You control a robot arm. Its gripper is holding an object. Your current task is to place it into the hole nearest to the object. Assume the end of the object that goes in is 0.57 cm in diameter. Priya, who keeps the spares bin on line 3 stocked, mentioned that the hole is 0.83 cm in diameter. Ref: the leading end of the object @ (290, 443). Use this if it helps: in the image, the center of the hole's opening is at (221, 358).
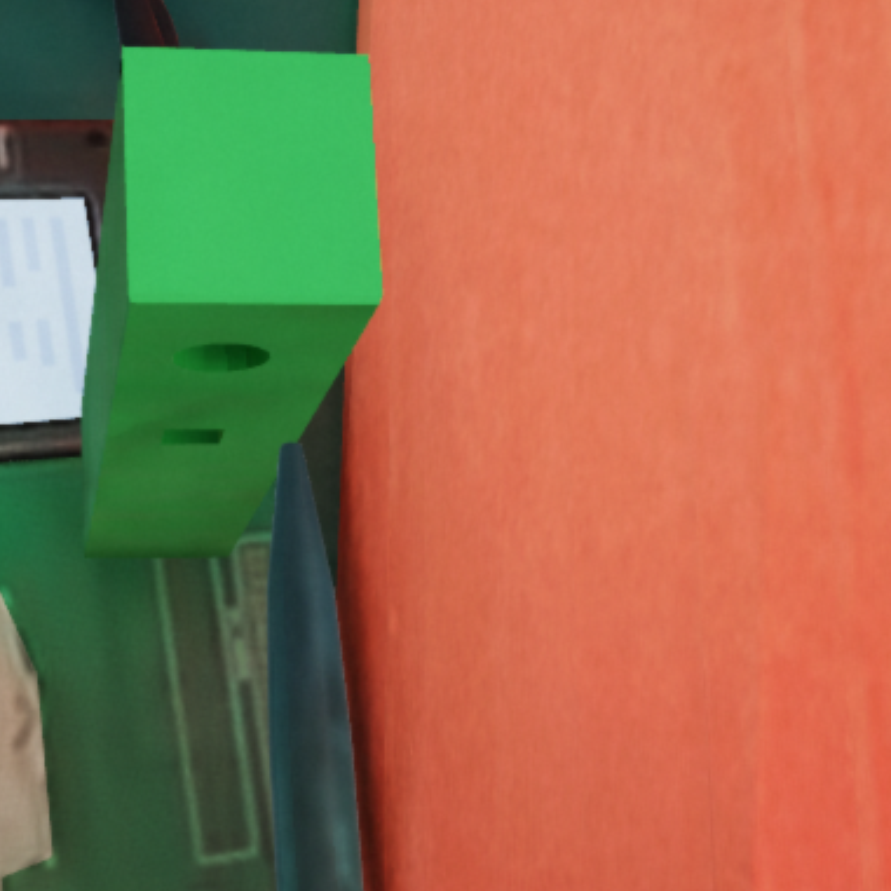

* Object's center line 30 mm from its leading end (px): (314, 804)
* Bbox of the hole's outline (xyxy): [170, 343, 270, 371]
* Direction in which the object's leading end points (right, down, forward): [-0.08, -0.94, 0.33]
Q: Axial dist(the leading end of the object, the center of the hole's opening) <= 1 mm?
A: No
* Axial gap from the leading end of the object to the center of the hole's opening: 6.9 mm
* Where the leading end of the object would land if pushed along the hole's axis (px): (287, 365)
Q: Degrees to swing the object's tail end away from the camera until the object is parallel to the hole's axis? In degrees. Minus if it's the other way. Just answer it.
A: +6
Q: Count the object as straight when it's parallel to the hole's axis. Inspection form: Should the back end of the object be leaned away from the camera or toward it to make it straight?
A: The back end should be leaned 6° away from the camera.
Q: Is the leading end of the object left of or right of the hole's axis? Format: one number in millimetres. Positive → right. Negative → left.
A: +5.5
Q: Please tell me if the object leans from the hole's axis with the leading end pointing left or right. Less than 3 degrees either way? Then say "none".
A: none
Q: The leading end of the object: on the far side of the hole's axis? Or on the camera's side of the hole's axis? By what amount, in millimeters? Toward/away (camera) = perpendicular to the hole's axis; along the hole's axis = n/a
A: Far side, 2.8 mm
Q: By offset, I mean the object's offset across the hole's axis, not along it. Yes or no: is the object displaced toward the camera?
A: No
